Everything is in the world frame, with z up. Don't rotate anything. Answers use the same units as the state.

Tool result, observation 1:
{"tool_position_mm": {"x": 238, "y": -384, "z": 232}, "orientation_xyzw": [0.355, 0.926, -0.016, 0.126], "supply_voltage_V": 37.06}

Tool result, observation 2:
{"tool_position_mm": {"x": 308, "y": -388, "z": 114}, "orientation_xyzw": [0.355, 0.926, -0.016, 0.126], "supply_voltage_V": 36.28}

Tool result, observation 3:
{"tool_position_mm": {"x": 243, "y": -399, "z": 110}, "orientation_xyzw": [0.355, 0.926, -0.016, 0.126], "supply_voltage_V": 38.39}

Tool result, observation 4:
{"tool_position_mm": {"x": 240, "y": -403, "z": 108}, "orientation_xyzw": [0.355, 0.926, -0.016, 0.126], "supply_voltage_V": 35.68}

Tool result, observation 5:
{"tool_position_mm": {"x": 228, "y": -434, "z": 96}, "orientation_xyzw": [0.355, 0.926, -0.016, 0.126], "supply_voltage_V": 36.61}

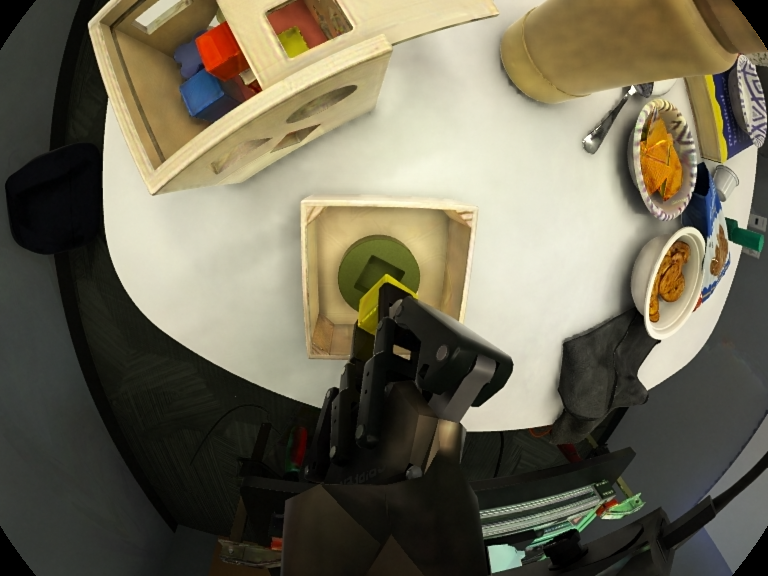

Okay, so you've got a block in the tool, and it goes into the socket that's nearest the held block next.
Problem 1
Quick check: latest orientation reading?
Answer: [0.355, 0.926, -0.016, 0.126]
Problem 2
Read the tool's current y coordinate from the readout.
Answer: -434 mm
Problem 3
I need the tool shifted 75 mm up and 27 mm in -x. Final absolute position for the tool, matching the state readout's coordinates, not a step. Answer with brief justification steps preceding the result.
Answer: Now at {"x": 228, "y": -434, "z": 96}
Move by {"x": -27, "y": 0, "z": 75}
x: 228 - 27 = 201
y: -434 + 0 = -434
z: 96 + 75 = 171
So: {"x": 201, "y": -434, "z": 171}
